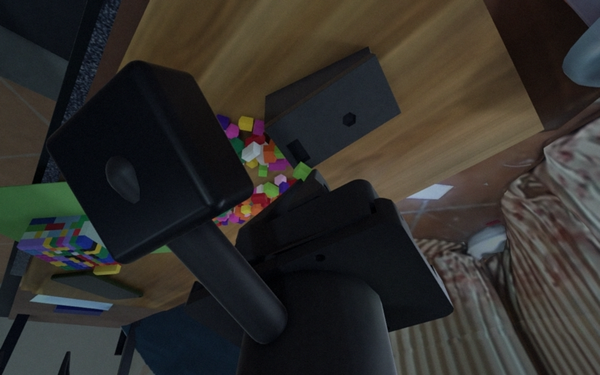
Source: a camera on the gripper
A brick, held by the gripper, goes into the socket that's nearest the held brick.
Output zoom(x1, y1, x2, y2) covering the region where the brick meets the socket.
zoom(230, 110, 330, 210)
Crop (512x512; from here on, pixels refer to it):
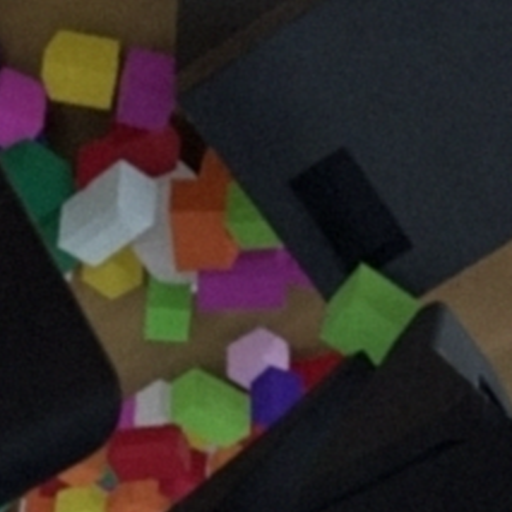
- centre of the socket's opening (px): [347, 217]
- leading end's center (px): [392, 315]
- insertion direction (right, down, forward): [-0.11, -0.49, 0.86]
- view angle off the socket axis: 23°
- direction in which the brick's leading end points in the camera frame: [0.11, -0.54, 0.83]
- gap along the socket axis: 13.5 mm
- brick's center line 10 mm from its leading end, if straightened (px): [402, 348]
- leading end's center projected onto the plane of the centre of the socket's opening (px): [380, 274]
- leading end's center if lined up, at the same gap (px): [358, 256]
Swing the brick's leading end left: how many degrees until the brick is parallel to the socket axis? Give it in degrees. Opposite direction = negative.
13
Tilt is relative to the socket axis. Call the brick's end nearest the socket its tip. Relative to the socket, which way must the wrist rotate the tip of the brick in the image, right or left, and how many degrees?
Left, 13 degrees
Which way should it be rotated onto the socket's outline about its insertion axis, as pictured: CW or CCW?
CW
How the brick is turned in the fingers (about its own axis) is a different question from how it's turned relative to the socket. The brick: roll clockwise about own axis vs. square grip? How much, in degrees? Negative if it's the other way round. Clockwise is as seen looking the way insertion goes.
-21
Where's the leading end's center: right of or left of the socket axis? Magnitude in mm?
right, 2.3 mm
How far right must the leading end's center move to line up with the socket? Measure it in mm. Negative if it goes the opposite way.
-2.3
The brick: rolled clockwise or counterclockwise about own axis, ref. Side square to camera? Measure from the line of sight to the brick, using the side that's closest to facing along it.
clockwise
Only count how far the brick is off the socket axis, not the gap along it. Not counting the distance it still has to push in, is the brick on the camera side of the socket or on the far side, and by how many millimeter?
On the far side, 10.1 mm.
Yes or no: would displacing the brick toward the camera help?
Yes
